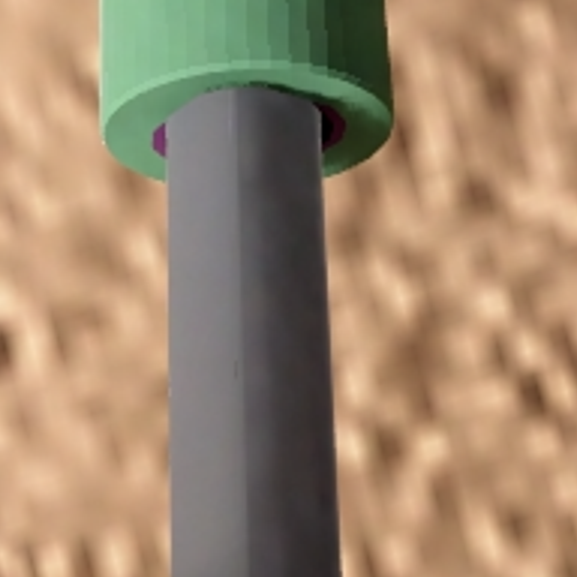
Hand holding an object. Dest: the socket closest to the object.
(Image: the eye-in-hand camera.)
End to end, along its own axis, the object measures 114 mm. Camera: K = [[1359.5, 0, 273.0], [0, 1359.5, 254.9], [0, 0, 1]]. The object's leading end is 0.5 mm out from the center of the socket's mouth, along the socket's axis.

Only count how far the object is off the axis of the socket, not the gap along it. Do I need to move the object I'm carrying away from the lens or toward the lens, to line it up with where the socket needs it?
I need to move it away from the lens.

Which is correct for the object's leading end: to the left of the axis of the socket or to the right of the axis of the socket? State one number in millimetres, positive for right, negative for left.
-0.4
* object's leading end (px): [242, 121]
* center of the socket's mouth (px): [248, 135]
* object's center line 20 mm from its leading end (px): [249, 361]
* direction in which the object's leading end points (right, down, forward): [-0.03, -0.95, 0.32]
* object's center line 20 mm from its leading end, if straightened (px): [253, 360]
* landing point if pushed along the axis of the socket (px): [242, 115]
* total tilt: 1 degree
